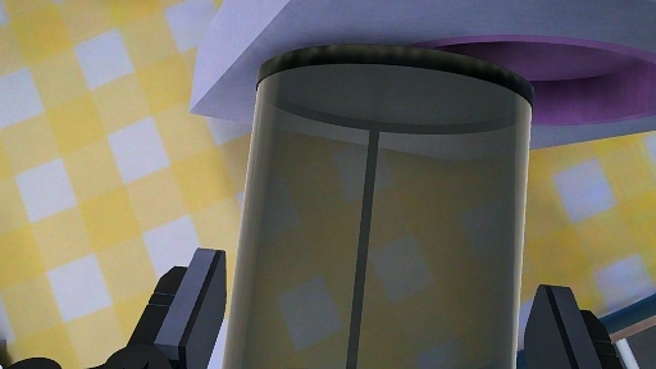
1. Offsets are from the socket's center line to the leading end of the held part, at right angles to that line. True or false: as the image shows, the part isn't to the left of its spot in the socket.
False
